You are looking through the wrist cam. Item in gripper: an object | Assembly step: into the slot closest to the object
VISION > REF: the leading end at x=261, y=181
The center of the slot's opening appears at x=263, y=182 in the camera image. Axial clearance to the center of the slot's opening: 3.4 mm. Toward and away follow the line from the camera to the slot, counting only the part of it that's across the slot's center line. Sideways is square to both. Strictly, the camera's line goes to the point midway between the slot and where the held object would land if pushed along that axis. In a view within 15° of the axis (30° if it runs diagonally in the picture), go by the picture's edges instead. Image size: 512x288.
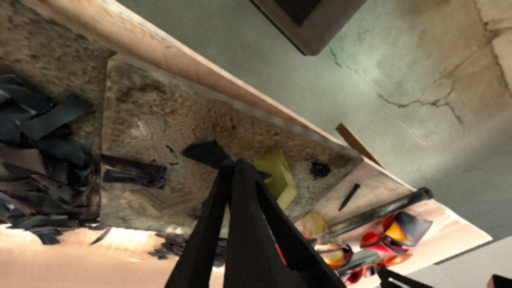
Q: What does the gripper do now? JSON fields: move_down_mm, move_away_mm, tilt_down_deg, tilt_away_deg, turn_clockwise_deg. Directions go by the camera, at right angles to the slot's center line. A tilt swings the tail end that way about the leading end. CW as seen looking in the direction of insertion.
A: {"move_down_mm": 0.1, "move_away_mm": -0.4, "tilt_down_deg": 1, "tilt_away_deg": -17, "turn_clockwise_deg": 0}
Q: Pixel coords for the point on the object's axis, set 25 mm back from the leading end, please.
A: x=239, y=169
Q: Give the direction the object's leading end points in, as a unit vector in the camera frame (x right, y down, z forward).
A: [0.56, 0.43, 0.71]
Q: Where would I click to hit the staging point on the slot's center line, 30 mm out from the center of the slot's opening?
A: x=247, y=174
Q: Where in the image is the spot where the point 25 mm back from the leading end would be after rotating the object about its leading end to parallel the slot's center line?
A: x=248, y=174
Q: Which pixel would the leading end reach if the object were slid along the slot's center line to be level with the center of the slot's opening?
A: x=263, y=181
